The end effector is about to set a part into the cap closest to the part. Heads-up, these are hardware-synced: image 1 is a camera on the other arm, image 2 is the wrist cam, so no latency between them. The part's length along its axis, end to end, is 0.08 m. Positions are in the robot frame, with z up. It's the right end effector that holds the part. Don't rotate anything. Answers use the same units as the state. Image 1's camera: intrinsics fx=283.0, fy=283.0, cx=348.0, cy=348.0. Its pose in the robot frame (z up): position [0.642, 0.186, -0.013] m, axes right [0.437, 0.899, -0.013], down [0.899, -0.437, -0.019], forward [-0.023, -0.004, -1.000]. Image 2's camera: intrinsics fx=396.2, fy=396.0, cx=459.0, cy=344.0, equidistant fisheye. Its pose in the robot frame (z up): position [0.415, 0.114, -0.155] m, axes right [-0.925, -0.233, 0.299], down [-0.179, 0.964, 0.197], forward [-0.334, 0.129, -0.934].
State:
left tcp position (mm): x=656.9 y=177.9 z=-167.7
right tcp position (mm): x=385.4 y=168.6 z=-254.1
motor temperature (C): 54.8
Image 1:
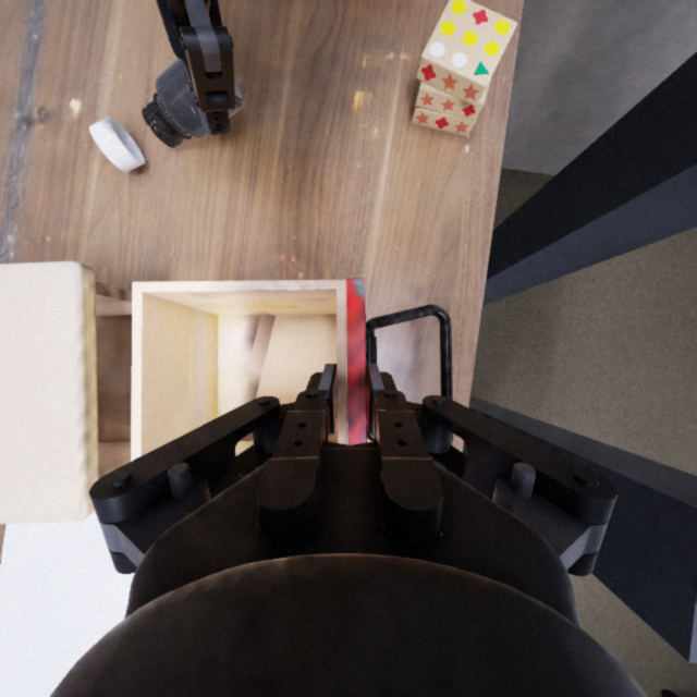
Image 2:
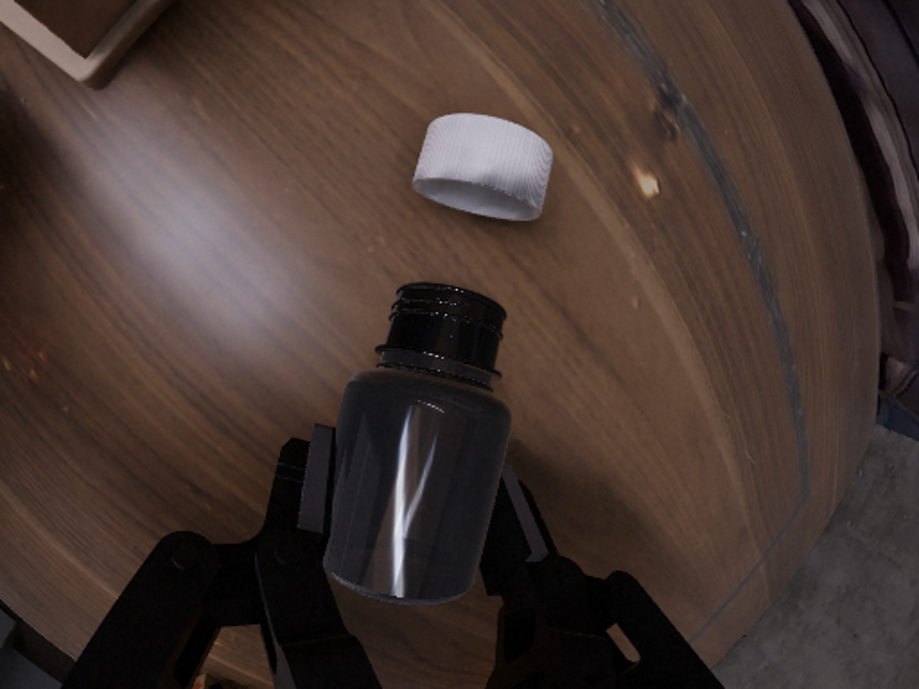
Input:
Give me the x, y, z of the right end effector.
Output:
x=385.4 y=168.6 z=-254.1
